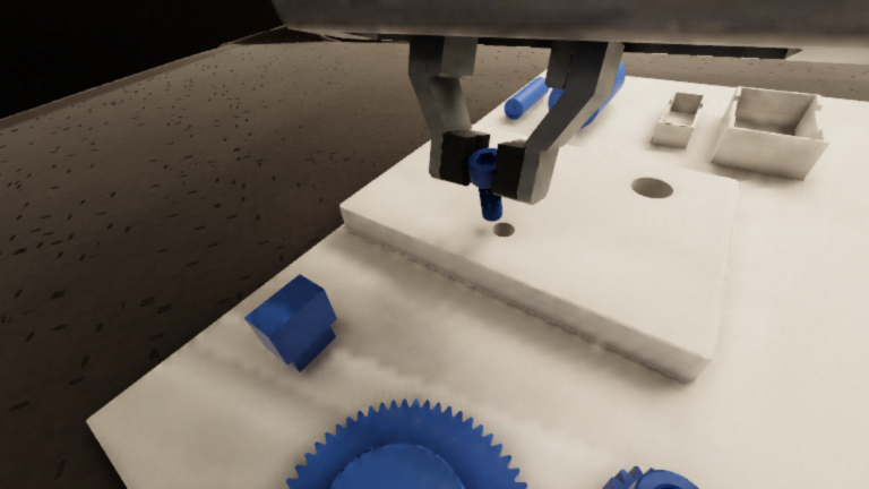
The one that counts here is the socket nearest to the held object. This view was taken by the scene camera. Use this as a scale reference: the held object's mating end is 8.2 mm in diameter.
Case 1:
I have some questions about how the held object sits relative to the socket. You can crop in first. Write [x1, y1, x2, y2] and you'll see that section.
[440, 100, 590, 250]
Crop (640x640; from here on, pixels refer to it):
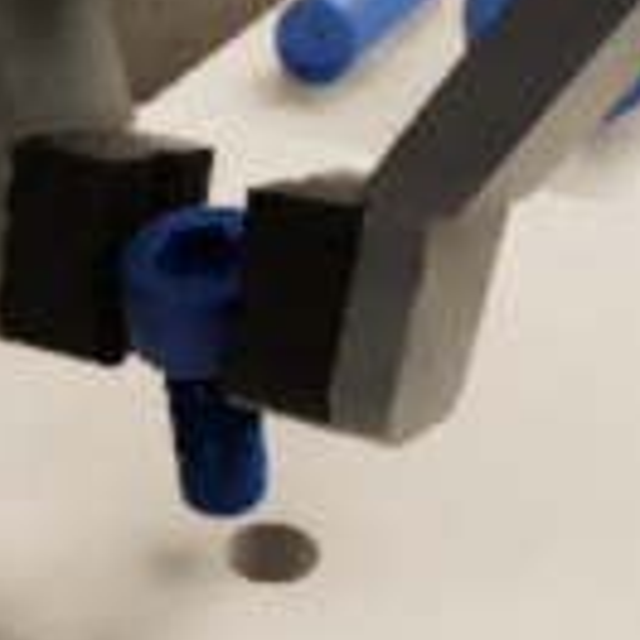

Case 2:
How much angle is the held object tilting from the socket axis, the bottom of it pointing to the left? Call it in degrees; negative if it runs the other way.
-6

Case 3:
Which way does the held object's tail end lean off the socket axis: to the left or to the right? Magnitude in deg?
6 degrees left

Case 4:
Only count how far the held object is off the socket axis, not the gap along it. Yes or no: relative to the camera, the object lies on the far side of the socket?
Yes

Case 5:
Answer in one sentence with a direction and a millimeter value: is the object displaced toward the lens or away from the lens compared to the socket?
It is displaced 2.3 mm away from the lens.

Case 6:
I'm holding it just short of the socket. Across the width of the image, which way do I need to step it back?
To the right.

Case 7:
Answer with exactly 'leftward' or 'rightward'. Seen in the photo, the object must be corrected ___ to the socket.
rightward

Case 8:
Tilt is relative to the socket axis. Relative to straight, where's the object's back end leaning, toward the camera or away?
It's leaning toward the camera.

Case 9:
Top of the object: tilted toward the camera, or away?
Toward

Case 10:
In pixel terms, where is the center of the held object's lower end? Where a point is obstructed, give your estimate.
[224, 489]

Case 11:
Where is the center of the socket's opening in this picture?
[270, 551]

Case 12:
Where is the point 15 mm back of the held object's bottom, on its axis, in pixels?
[211, 374]

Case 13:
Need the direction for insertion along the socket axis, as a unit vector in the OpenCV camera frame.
[0.08, 0.74, 0.67]

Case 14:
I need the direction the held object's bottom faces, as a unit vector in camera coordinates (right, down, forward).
[0.20, 0.61, 0.77]

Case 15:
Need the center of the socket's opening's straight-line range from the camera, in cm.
14.7 cm

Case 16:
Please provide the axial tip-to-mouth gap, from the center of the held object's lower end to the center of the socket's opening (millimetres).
5.5

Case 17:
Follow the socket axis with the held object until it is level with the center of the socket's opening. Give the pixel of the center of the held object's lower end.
[222, 534]

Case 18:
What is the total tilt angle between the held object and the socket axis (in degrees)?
12
